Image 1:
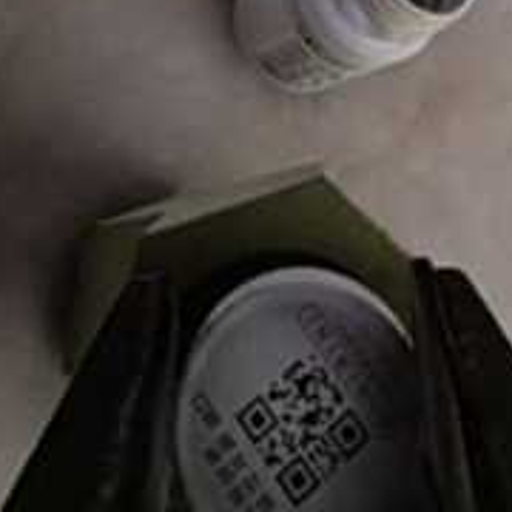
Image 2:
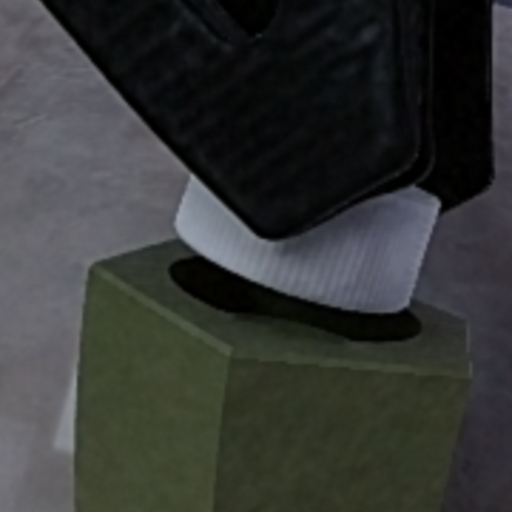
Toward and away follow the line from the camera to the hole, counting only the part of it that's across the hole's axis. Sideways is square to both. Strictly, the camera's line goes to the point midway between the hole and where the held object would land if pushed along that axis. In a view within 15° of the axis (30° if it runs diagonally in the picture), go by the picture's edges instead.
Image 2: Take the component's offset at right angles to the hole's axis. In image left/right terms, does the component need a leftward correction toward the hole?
No

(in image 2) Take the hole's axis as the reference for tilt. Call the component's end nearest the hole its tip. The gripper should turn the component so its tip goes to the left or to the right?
So the tip goes to the right.

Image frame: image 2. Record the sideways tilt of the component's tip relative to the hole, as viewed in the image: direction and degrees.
Left, 5°

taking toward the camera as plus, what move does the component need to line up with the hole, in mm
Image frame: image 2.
-1.9 mm

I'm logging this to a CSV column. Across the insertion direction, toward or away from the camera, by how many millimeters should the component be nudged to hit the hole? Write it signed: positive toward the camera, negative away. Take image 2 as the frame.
-1.9

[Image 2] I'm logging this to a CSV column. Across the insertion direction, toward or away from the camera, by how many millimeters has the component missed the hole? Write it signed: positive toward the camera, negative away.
1.9
